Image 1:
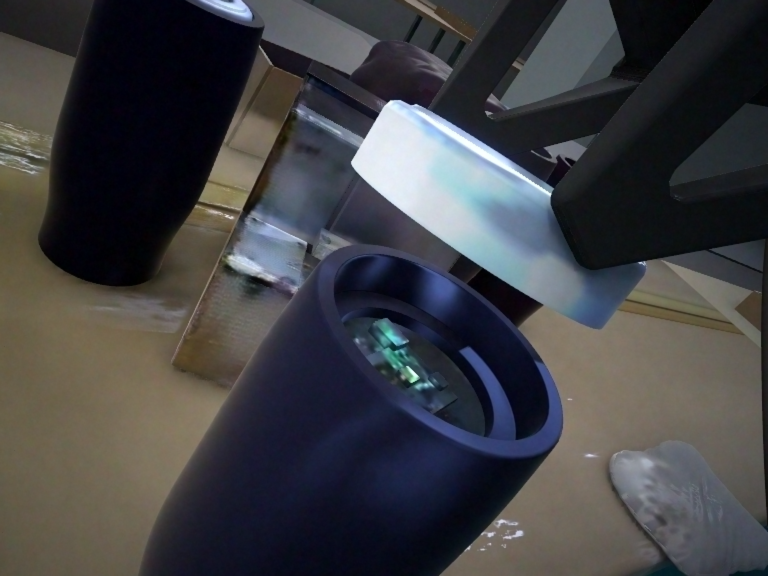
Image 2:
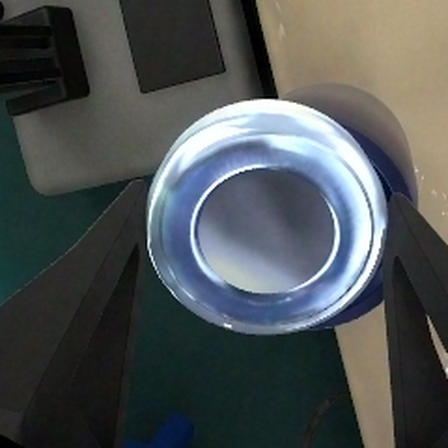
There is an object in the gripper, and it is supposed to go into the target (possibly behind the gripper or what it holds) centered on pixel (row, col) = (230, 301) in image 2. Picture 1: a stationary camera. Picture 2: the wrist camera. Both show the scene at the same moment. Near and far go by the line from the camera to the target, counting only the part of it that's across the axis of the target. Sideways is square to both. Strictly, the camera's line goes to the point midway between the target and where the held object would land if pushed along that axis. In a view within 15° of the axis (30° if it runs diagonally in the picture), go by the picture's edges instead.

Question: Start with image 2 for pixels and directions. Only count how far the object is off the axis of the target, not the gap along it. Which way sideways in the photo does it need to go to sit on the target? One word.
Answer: right
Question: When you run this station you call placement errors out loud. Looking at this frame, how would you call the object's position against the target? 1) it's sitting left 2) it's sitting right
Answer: 1
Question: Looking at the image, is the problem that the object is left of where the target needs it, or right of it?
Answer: It's left of it.
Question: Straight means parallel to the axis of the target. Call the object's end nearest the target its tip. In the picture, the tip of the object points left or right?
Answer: left
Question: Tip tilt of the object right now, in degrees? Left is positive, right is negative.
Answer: +13°
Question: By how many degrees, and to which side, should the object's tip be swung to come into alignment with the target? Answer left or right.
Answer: 13 degrees, right
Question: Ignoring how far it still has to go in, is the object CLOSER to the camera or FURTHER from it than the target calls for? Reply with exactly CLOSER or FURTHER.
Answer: CLOSER
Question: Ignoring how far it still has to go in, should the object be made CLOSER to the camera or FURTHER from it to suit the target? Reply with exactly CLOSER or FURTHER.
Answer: FURTHER
